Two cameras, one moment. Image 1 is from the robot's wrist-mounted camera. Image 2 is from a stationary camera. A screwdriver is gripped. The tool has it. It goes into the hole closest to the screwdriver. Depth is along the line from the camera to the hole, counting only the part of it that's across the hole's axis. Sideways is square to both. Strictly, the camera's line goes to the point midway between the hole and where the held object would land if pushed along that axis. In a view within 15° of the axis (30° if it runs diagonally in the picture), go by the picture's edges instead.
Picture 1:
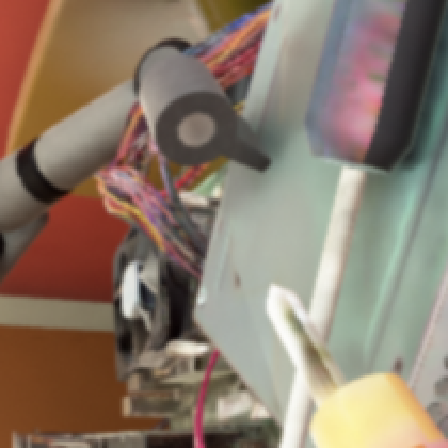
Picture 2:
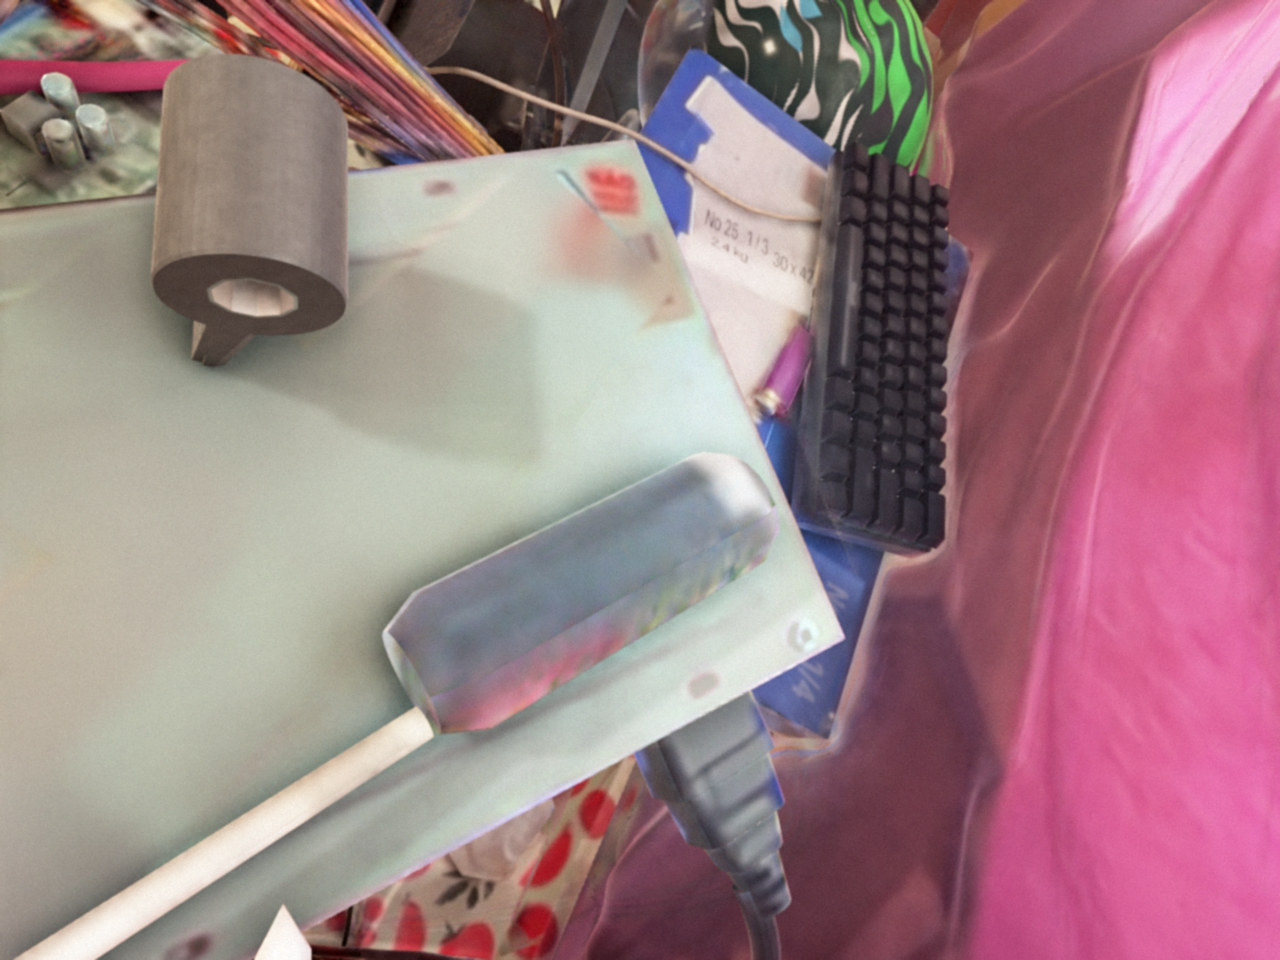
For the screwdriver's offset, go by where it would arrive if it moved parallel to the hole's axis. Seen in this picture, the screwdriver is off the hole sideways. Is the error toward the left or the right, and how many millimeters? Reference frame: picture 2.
Toward the right, 4.6 mm
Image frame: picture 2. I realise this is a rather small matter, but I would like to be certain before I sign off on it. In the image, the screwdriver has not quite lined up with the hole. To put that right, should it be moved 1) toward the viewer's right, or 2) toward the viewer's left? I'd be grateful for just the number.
2
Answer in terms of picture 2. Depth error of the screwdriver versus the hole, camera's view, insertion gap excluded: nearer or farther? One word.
nearer
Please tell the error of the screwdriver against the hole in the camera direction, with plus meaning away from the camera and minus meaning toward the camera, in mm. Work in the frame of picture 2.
-4.4 mm
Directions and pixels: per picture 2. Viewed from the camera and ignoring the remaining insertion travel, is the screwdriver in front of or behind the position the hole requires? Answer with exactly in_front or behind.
in_front
